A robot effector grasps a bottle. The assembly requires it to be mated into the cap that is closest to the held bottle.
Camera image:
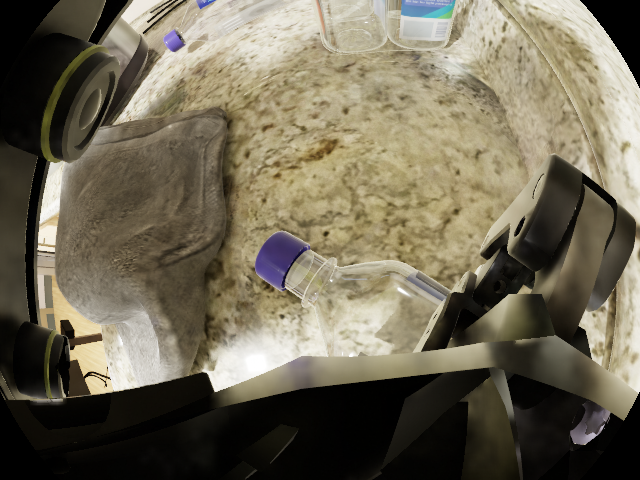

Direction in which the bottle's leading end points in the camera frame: [-0.82, -0.48, 0.32]
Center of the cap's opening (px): (295, 268)
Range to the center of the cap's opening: 13.9 cm
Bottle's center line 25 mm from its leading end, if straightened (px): (338, 292)
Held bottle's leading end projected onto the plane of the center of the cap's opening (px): (295, 267)
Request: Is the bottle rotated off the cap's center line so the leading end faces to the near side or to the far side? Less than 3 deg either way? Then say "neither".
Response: Far side
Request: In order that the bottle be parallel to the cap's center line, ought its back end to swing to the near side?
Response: No
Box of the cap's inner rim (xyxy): [281, 245, 309, 290]
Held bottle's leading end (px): (299, 269)
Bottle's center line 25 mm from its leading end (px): (336, 293)
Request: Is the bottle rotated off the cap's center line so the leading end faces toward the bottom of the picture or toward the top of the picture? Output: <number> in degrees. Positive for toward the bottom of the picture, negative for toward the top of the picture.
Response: -2
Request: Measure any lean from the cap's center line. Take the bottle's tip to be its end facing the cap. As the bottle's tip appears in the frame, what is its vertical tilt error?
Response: Tip tilted up
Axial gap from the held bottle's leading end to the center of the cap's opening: 2.4 mm
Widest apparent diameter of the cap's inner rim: 51 px
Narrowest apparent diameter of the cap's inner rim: 12 px
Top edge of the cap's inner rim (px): (309, 246)
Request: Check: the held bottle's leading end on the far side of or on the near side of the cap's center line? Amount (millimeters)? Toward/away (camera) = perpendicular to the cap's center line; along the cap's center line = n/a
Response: Can't tell exactly from this view: probably between 8.0 mm to the near side and 3.0 mm to the far side. A closer look or another angle would help.
